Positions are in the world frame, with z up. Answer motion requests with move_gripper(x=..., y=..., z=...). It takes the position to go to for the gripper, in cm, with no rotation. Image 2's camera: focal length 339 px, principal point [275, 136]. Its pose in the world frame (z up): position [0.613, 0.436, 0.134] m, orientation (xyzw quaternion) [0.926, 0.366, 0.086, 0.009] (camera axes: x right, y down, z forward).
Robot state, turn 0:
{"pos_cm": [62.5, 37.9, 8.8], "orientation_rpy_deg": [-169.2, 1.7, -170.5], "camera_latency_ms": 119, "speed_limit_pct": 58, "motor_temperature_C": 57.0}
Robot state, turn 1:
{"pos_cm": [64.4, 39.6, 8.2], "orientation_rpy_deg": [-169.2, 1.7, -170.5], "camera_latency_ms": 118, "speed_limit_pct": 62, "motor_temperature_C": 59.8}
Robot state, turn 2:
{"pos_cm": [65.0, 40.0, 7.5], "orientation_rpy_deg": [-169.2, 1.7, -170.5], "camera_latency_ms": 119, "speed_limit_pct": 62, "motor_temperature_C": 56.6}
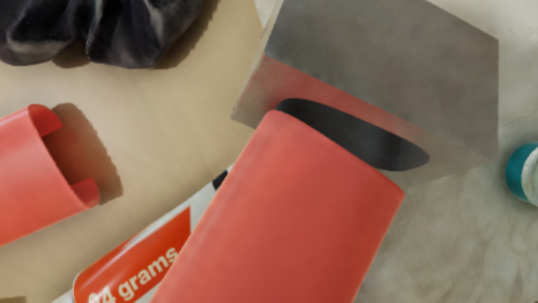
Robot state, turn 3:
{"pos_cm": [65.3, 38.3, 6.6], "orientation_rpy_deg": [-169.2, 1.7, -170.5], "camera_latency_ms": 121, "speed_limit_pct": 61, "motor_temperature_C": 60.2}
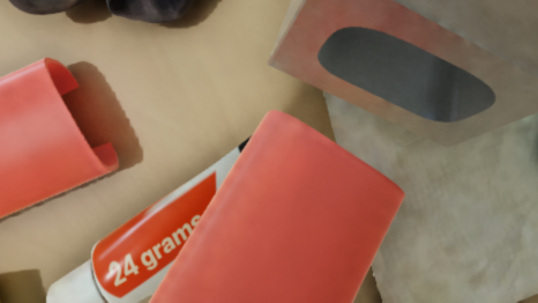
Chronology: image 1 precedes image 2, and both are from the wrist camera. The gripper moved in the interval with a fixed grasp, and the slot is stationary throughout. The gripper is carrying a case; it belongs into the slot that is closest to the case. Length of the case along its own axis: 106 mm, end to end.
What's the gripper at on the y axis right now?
38.3 cm
